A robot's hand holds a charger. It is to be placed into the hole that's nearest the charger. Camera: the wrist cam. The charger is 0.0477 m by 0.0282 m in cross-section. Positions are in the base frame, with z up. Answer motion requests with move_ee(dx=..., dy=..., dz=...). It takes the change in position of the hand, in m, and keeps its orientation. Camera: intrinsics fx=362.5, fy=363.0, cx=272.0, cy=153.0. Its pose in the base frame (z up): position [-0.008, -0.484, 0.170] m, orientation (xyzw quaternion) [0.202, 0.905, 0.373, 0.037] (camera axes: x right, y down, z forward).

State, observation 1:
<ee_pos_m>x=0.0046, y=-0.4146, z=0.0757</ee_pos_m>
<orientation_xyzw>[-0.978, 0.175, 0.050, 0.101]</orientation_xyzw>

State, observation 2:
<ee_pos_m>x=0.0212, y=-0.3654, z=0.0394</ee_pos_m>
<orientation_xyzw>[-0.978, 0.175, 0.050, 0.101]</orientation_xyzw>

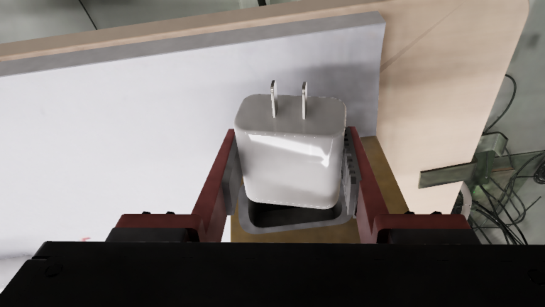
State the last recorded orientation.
[-0.978, 0.175, 0.050, 0.101]
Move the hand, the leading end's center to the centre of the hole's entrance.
move_ee(dx=0.0049, dy=0.0147, dz=-0.0035)
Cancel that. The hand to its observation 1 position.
move_ee(dx=-0.0166, dy=-0.0492, dz=0.0363)
